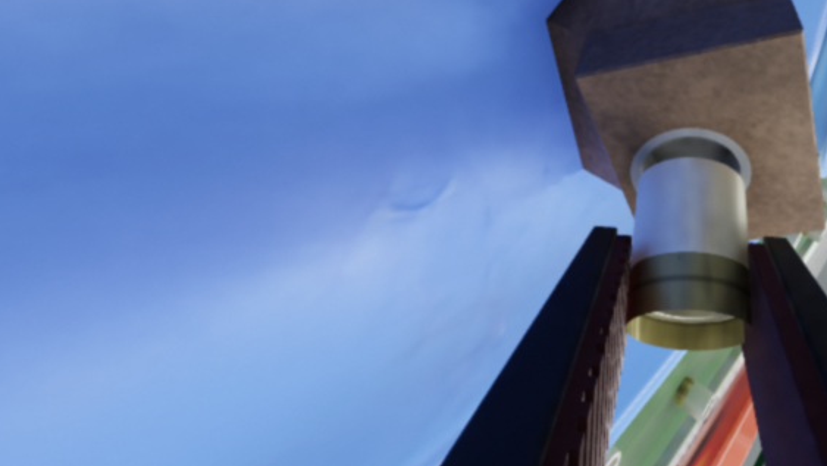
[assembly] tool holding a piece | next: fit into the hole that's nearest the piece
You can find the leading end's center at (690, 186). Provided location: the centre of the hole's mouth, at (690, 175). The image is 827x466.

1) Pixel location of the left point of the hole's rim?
(640, 175)
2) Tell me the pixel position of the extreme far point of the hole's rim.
(691, 209)
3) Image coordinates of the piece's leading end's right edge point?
(744, 187)
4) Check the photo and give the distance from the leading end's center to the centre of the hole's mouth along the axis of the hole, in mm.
10 mm
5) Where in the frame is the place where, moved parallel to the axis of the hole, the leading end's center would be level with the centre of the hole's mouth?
(690, 157)
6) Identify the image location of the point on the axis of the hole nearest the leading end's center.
(691, 205)
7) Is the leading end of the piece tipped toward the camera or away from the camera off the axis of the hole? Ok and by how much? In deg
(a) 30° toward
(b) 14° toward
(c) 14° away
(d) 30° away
b
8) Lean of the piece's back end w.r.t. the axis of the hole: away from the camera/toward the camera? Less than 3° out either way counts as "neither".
away
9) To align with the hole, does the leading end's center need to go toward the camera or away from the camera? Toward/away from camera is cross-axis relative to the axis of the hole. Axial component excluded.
away
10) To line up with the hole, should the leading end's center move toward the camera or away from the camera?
away
